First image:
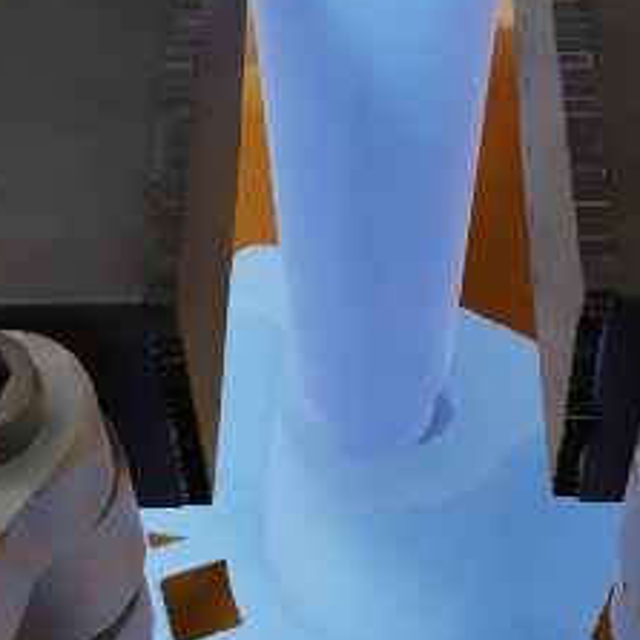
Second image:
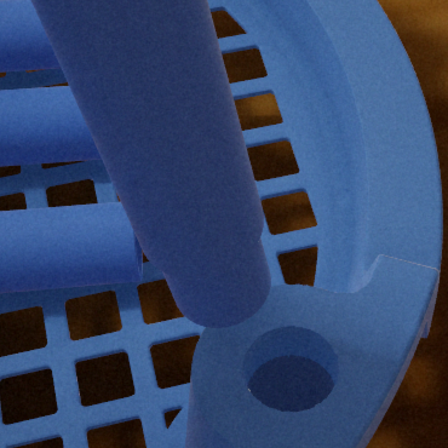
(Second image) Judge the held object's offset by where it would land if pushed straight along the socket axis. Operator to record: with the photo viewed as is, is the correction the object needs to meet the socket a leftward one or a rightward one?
Rightward
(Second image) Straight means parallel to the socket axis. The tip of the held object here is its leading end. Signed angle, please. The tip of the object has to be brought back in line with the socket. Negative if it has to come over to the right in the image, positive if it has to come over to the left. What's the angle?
8°
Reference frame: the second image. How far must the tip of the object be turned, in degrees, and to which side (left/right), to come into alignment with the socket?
8 degrees, left
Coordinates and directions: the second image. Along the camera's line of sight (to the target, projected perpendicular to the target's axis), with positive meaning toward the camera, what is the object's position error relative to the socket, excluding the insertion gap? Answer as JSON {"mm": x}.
{"mm": -5.8}
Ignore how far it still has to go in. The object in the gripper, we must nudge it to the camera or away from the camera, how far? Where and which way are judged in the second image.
To the camera, 5.8 mm.
